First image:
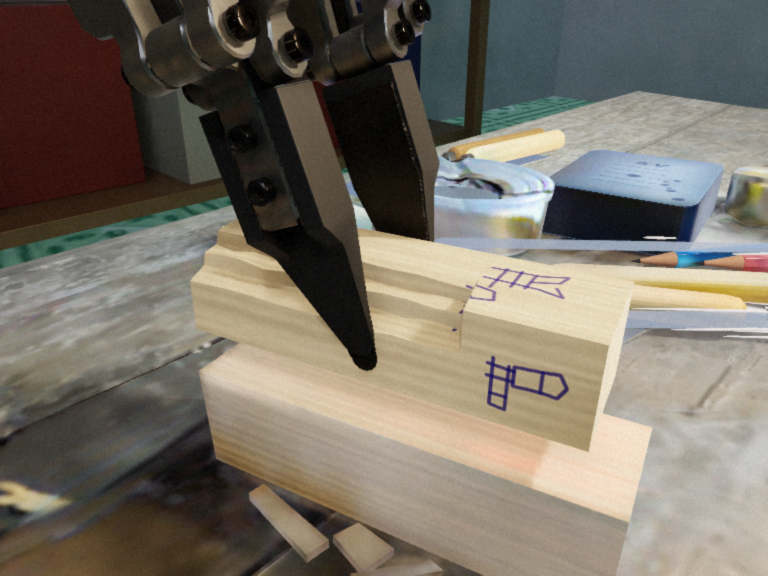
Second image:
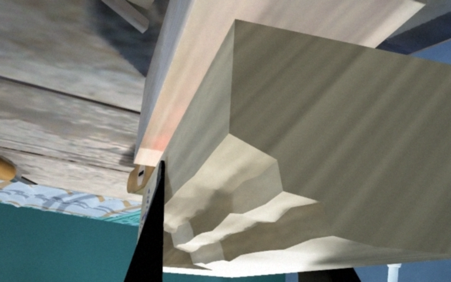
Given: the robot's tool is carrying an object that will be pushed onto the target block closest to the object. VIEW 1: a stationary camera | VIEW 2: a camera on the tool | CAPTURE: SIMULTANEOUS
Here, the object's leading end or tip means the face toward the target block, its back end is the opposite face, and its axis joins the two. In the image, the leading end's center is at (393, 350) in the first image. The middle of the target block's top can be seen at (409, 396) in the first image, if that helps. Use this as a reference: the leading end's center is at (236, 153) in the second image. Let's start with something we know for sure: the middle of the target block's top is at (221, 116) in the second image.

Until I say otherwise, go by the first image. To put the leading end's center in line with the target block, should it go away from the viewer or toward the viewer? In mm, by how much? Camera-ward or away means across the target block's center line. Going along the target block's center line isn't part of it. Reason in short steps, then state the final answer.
The first image: leading end at (393, 350), target block at (409, 396)
The second image: leading end at (236, 153), target block at (221, 116)
Let g be the gap along the axis, d the offset away from the first image's camera, and s the offset to the right in the first image
s ≈ -4.1 mm
In the first image it looks 11.0 mm out along the axis: 0.81 g + 0.59 d + 0.01 s = 11.0
In the second image it looks 3.7 mm across the axis (right is positive): 0.98 d + 0.22 s = 3.7
Solving: g = 10.2 mm, d = 4.7 mm
So: 4.7 mm toward
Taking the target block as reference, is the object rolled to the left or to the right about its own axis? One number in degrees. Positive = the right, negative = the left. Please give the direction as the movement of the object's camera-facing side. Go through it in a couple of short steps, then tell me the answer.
Across its leading end, its midline runs from (234, 305) to (603, 410)
Matched to the target block, that would run from (235, 305) to (602, 411)
So it's rolled about 0°
So: 0
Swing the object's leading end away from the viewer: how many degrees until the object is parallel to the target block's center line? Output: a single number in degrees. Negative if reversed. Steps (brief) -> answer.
If it were straight, the object would be seen about 58° from end-on
It's seen about 58° from end-on
Its back end leans 58 - 58 = 0°
So: 0
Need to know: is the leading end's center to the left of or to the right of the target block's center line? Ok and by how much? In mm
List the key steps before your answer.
Leading end at (393, 350), target block at (409, 396)
Gap along the axis ≈ 10.2 mm
Pushed straight on, it lands at (393, 385)
Its miss has a component of 16.5 px to the left
Scale that way ≈ 4.01 px/mm
Offset = 16.5 / 4.01 = 4.1 mm
So: 4.1 mm left
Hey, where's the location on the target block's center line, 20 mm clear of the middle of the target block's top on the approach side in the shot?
(411, 326)
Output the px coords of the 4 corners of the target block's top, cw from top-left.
(197, 370), (272, 318), (653, 426), (631, 523)
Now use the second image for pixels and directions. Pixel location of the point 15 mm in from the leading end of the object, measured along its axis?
(231, 221)
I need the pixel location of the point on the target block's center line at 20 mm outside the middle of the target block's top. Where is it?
(215, 200)
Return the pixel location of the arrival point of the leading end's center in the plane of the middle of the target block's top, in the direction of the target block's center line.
(239, 109)
